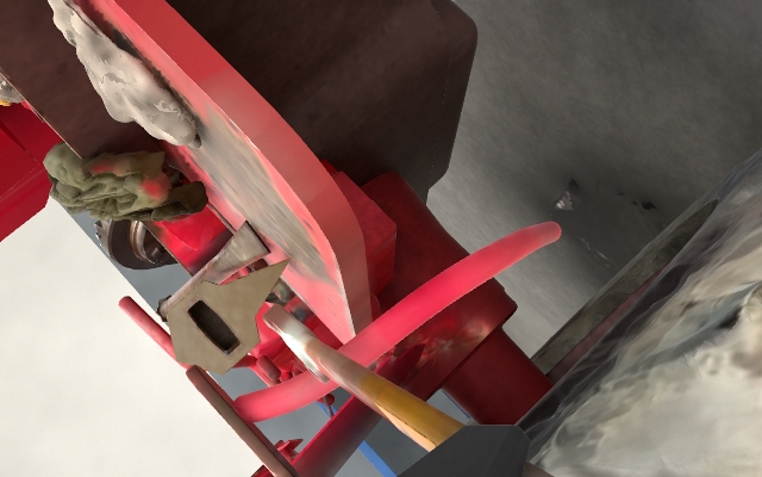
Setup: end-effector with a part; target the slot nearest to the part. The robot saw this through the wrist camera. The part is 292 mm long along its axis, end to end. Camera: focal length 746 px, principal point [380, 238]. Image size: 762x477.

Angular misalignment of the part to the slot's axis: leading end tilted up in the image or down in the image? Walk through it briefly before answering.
Leading end at [293, 338]
50 mm back along its center line: [323, 358]
If it were straight, that would be at [310, 350]
The difference has a component of 9.0 px down in the image
At about 3.07 px/mm, that's 9.0 / 3.07 = 2.9 mm
Its rear end leans asin(2.9 / 50) = 3° that way, so its leading end points up in the image
So: Up
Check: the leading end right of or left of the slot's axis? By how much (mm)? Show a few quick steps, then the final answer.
Leading end at [293, 338], slot at [213, 327]
Gap along the axis ≈ 216.3 mm
Pushed straight in, it lands at [255, 314]
Its miss has a component of 41.9 px right
Scale that way ≈ 1.52 px/mm
Offset = 41.9 / 1.52 = 27.6 mm
So: Right, 27.6 mm
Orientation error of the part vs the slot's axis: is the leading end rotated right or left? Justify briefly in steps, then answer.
Leading end at [293, 338]
50 mm back along its center line: [323, 358]
If it were straight, that would be at [310, 350]
The difference has a component of 13.5 px right
At about 3.02 px/mm, that's 13.5 / 3.02 = 4.5 mm
Its rear end leans asin(4.5 / 50) = 5° that way, so its leading end points left
So: Left
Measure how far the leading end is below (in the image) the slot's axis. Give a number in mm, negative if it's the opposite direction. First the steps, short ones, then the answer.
Leading end at [293, 338], slot at [213, 327]
Gap along the axis ≈ 216.3 mm
Pushed straight in, it lands at [255, 314]
Its miss has a component of 12.3 px up in the image
Scale that way ≈ 1.5 px/mm
Offset = 12.3 / 1.5 = 8.2 mm
So: -8.2
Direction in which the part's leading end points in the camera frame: [-0.32, 0.00, 0.95]
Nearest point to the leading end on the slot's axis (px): [220, 361]
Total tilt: 6 degrees
